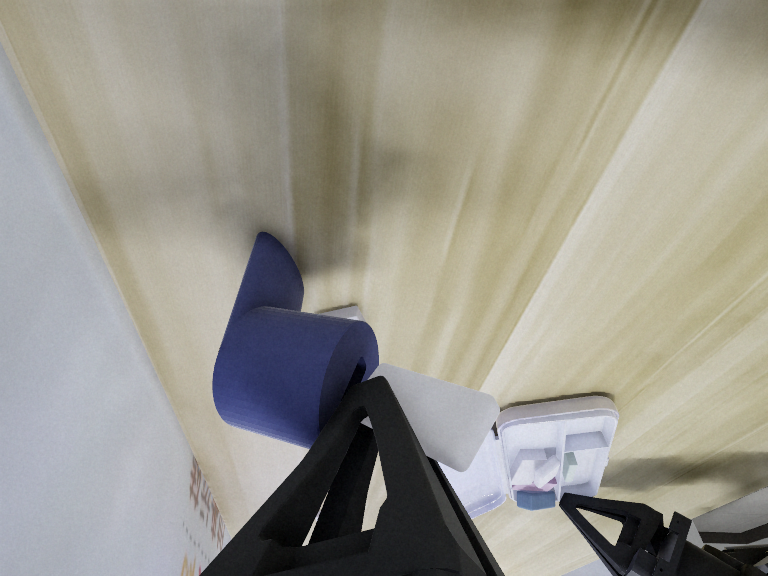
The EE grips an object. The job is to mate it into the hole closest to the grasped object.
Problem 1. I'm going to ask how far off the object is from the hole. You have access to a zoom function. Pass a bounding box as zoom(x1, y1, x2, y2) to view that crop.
zoom(240, 230, 520, 510)
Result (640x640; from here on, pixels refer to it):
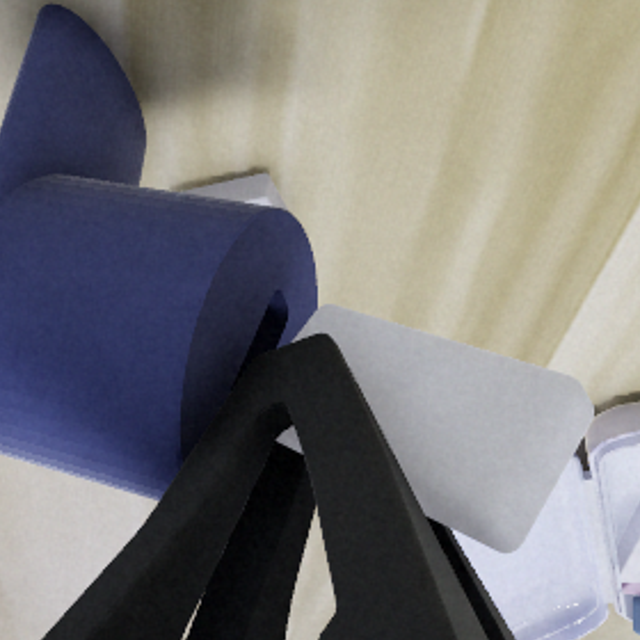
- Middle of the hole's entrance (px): [258, 358]
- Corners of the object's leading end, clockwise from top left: [320, 296], [342, 327], [261, 435], [235, 405]
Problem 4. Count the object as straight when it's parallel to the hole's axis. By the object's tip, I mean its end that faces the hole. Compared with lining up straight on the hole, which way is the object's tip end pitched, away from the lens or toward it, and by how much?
Away from the lens, 26°
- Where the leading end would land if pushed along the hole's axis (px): [257, 357]
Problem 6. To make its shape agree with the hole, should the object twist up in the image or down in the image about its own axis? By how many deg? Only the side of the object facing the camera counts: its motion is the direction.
Down, 2 degrees
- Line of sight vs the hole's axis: 66 degrees
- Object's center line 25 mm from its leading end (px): [397, 406]
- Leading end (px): [291, 364]
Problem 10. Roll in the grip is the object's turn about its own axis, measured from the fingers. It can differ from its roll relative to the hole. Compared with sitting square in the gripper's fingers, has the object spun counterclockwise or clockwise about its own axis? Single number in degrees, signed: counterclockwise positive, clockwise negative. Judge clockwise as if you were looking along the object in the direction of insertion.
-1
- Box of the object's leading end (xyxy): [235, 296, 342, 435]
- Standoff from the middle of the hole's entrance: 6.3 mm
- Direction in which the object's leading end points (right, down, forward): [-0.66, -0.06, 0.75]
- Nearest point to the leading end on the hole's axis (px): [292, 365]
